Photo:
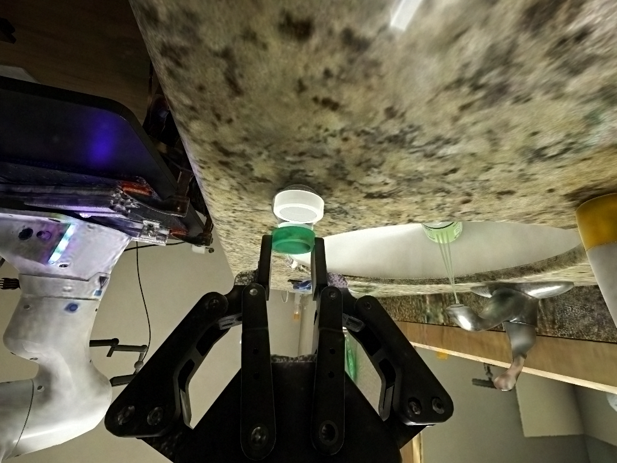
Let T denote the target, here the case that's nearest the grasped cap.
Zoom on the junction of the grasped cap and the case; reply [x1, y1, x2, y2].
[230, 170, 330, 270]
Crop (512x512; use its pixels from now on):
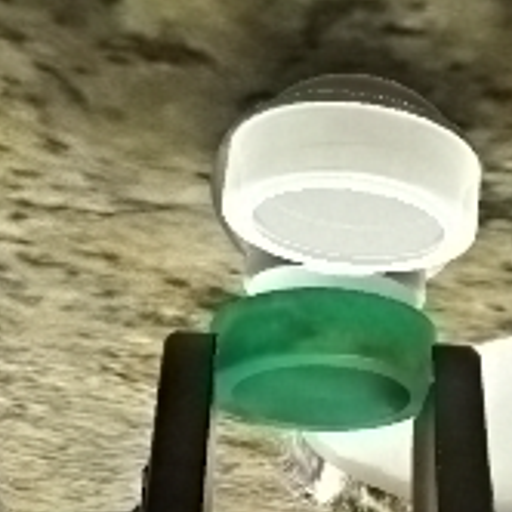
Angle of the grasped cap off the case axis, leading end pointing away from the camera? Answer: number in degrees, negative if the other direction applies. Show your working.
Leading end at (323, 334)
10 mm back along its center line: (321, 404)
If it were straight, that would be at (315, 406)
The difference has a component of 1.8 px nearer to the camera
At about 1.8 px/mm, that's 1.8 / 1.8 = 1.0 mm
Its rear end leans asin(1.0 / 10) = 6° that way, so its leading end points further from the camera
Answer: 6
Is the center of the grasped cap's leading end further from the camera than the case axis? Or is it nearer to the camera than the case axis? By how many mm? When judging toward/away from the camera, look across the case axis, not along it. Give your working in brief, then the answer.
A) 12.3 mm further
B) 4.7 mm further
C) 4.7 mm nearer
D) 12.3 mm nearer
Leading end at (323, 334), case at (333, 295)
Gap along the axis ≈ 9.9 mm
Pushed straight on, it lands at (331, 265)
Its miss has a component of 29.1 px nearer to the camera
Scale that way ≈ 2.36 px/mm
Offset = 29.1 / 2.36 = 12.3 mm
Answer: D
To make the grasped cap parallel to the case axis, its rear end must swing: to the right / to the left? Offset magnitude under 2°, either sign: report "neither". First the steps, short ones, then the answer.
Leading end at (323, 334)
10 mm back along its center line: (321, 404)
If it were straight, that would be at (315, 406)
The difference has a component of 5.5 px to the right
At about 7.6 px/mm, that's 5.5 / 7.6 = 0.7 mm
Its rear end leans asin(0.7 / 10) = 4° that way, so its leading end points to the left
Answer: left
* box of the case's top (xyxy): [242, 262, 423, 324]
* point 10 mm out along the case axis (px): (326, 360)
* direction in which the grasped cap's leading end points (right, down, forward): [0.00, -0.91, 0.40]
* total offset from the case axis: 12.4 mm
